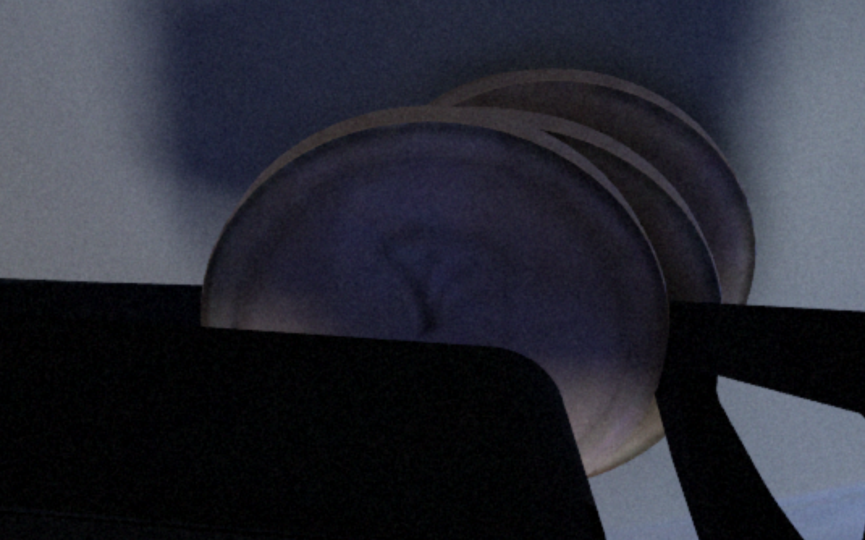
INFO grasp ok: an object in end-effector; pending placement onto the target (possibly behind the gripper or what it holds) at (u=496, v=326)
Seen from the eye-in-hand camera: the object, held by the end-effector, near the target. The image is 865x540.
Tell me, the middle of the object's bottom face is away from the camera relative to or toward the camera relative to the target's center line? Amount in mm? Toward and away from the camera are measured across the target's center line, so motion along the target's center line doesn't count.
toward, 3.4 mm
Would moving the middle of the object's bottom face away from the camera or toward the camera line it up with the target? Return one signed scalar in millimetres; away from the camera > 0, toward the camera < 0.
3.4
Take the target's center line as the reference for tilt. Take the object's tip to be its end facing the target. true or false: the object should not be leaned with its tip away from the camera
true
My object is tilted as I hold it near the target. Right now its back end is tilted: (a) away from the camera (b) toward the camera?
b
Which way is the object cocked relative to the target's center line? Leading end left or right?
left
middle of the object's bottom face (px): (430, 315)
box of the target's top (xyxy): [288, 126, 725, 491]
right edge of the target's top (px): (720, 358)
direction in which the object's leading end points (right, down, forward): [0.07, -0.36, 0.93]
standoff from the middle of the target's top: 4.4 mm
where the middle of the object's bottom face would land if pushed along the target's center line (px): (433, 302)
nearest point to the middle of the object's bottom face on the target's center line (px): (495, 341)
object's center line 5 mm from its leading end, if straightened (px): (427, 331)
